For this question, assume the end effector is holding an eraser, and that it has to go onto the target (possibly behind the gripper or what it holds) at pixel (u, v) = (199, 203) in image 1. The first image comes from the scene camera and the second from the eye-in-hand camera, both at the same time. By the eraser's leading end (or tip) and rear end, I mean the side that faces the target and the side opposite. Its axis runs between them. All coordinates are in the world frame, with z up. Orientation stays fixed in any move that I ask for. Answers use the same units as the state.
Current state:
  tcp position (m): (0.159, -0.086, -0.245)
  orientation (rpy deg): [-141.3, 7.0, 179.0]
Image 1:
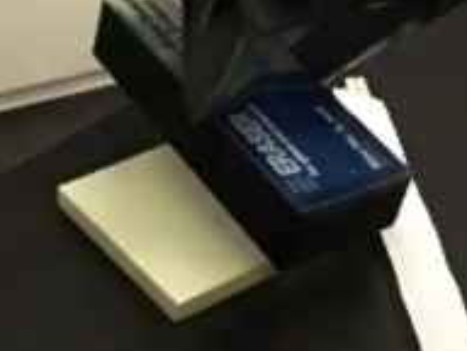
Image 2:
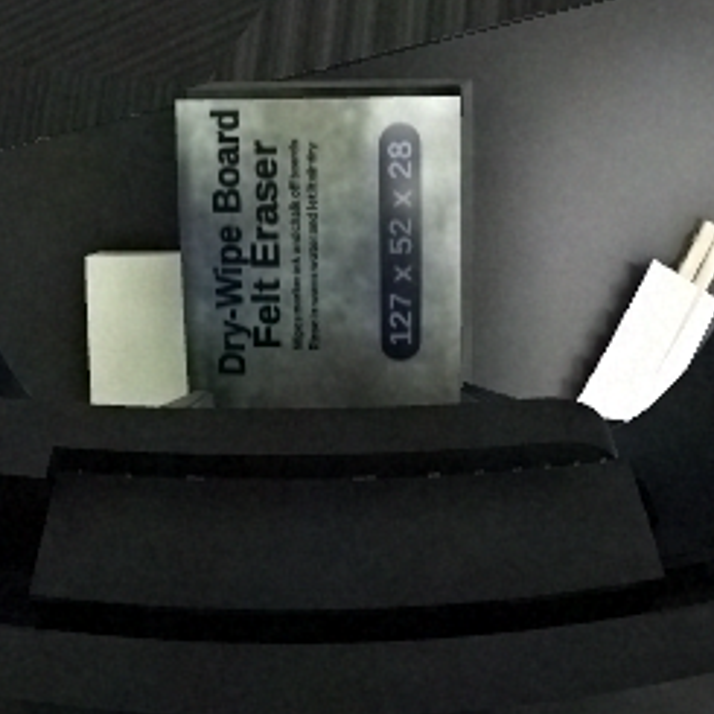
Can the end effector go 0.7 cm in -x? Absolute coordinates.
(0.152, -0.086, -0.245)
